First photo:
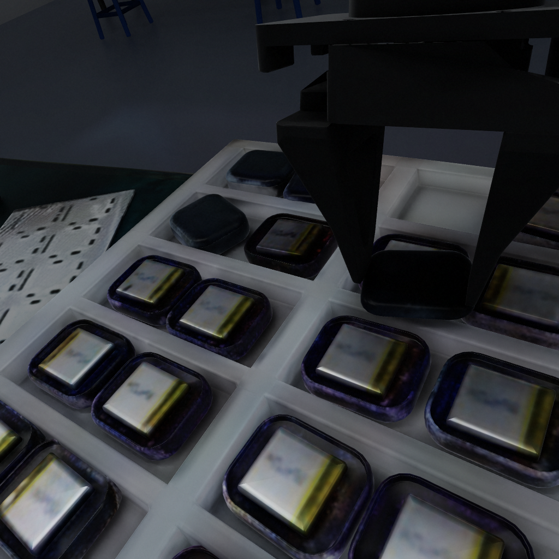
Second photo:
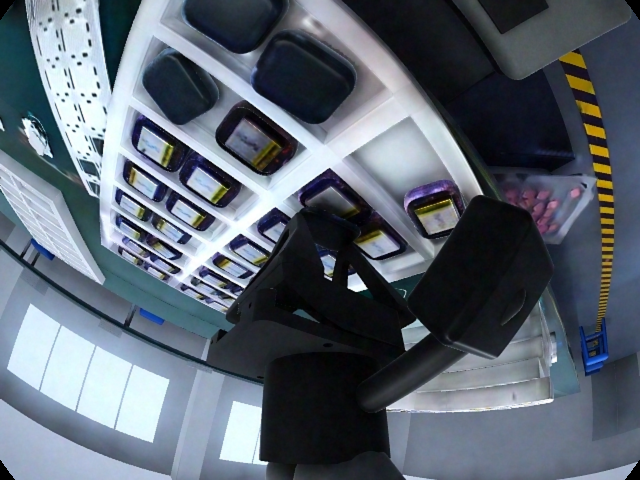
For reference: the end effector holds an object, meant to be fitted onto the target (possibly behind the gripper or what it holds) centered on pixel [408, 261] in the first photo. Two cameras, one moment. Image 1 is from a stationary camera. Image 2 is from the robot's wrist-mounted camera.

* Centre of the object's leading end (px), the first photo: [416, 283]
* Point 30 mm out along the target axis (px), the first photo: [407, 209]
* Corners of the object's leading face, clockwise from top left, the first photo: [367, 251], [472, 253], [476, 322], [357, 315]
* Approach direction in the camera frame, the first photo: [0.21, 0.70, 0.68]
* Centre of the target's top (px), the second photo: [332, 208]
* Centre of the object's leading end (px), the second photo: [324, 229]
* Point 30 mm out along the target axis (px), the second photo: [324, 244]
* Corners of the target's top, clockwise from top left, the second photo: [303, 204], [331, 186], [361, 212], [333, 226]
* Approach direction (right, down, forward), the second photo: [0.18, -0.80, 0.58]
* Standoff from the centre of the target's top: 4.5 mm
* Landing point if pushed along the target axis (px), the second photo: [325, 224]
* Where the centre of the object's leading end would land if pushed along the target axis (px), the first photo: [416, 290]
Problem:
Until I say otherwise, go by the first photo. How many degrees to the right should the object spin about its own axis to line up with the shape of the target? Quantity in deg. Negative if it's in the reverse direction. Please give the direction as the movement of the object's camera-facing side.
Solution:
-18
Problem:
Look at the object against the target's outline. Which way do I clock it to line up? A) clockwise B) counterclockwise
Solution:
A
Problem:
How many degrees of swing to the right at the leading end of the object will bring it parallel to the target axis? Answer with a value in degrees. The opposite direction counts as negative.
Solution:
1
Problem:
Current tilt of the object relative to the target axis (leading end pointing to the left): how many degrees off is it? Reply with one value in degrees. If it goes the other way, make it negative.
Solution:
1
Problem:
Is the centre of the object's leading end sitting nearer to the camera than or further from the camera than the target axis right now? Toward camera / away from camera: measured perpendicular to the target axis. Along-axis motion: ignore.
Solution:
Nearer
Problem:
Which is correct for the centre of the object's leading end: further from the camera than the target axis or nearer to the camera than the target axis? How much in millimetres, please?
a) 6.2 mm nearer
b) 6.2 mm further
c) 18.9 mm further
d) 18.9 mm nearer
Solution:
d
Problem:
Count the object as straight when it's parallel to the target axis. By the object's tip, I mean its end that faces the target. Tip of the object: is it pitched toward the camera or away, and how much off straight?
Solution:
Away, 2°
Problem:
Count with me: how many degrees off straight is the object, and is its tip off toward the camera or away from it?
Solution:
2 degrees, away from the camera.
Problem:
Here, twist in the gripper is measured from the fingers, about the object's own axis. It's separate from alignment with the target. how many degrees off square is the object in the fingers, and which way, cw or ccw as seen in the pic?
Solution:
11° ccw
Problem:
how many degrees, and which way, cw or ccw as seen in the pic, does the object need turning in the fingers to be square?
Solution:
11° cw
